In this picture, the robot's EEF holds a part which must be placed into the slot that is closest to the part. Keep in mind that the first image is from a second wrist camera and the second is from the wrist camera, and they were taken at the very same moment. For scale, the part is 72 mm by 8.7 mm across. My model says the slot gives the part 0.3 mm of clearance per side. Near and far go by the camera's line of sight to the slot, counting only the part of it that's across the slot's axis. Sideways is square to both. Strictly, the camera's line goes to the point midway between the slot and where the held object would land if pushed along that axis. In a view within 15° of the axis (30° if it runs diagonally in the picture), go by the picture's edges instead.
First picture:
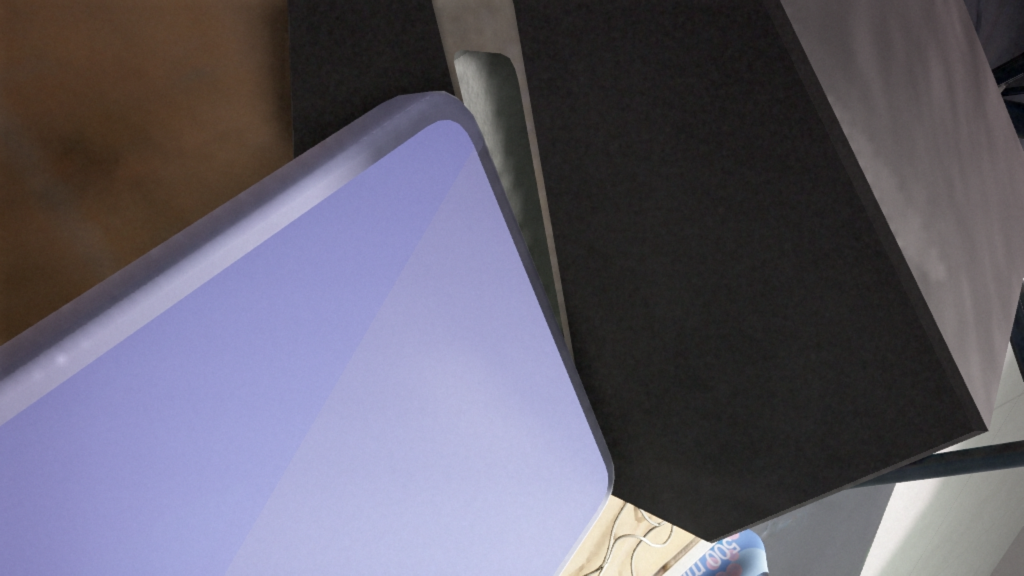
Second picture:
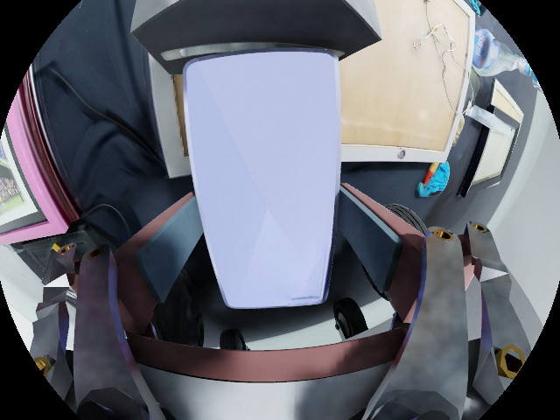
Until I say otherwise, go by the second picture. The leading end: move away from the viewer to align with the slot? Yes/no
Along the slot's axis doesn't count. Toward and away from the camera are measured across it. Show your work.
The second picture: leading end at [259, 50], slot at [257, 46]
The first picture: leading end at [538, 313], slot at [531, 288]
Let g be the gap along the axis, d the offset away from the second picture's camera, and s the offset to the right in the second picture
s ≈ 0.8 mm
In the second picture it looks 2.1 mm out along the axis: 0.9 g + 0.43 d = 2.1
In the first picture it looks 3.2 mm across the axis (right is positive): -0.66 d + 0.75 s = 3.2
Solving: g = 4.2 mm, d = -3.9 mm
=> yes
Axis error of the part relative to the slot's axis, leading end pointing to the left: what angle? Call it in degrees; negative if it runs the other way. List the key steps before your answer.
Leading end at [259, 50]
50 mm back along its center line: [264, 153]
If it were straight, that would be at [264, 153]
The difference has a component of 0.2 px to the right
At about 2.17 px/mm, that's 0.2 / 2.17 = 0.1 mm
Its tail end leans asin(0.1 / 50) = 0° that way
=> 0
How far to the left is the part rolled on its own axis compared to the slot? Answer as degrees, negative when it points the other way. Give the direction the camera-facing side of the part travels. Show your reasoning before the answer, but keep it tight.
Across its leading end, its midline runs from [188, 61] to [331, 51]
Matched to the slot, that would run from [184, 57] to [326, 56]
So it's rolled about 12° to the left
=> 12
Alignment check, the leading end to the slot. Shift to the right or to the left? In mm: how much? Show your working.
Leading end at [259, 50], slot at [257, 46]
Gap along the axis ≈ 4.2 mm
Pushed straight in, it lands at [258, 43]
Its miss has a component of 1.6 px to the right
Scale that way ≈ 2.15 px/mm
Offset = 1.6 / 2.15 = 0.7 mm
=> 0.7 mm left
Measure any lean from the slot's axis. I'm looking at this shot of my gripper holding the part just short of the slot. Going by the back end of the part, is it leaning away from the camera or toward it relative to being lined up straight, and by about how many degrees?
Away from the camera, 2°
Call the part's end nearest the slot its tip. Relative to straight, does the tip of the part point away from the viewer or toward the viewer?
toward
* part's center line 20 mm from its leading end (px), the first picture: [447, 411]
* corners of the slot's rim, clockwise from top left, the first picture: [450, 48], [513, 54], [583, 445], [541, 426]
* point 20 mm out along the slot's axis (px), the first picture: [448, 378]
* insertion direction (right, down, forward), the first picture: [0.57, -0.60, 0.56]
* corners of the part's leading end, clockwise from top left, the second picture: [185, 59], [334, 48], [329, 54], [191, 64]
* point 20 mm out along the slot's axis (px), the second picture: [258, 83]
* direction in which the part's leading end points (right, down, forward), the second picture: [-0.04, -0.91, -0.40]
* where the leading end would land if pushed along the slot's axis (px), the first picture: [553, 296]
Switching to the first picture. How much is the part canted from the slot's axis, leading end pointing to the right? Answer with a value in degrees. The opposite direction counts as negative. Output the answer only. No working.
1
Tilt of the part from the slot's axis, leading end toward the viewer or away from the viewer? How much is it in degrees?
2 degrees toward
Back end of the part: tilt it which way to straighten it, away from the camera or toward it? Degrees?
Toward the camera, 2°
